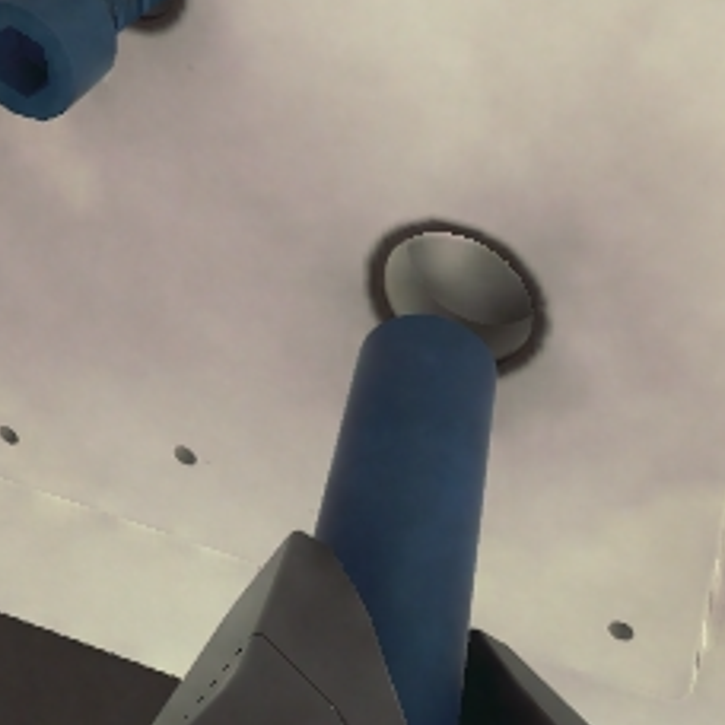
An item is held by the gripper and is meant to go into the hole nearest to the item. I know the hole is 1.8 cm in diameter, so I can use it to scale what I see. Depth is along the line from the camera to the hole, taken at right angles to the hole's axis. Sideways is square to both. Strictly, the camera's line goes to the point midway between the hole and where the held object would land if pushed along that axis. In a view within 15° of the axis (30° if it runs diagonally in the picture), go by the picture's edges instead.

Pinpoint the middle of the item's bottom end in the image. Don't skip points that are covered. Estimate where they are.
[428, 365]

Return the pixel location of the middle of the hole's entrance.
[454, 302]

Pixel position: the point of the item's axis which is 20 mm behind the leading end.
[401, 511]

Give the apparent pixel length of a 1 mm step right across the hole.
9.0

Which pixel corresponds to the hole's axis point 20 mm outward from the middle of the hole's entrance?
[383, 420]

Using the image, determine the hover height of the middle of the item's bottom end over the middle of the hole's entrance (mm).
6.1

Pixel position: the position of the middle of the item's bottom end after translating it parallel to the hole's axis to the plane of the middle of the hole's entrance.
[448, 332]

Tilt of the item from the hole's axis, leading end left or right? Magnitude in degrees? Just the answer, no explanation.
14° left

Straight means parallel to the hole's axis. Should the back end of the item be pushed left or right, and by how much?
Left, 14°

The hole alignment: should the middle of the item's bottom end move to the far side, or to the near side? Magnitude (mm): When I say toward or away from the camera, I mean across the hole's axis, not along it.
4.5 mm to the near side

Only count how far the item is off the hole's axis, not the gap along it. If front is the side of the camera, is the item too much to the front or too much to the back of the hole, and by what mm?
Too much to the back, 4.5 mm.
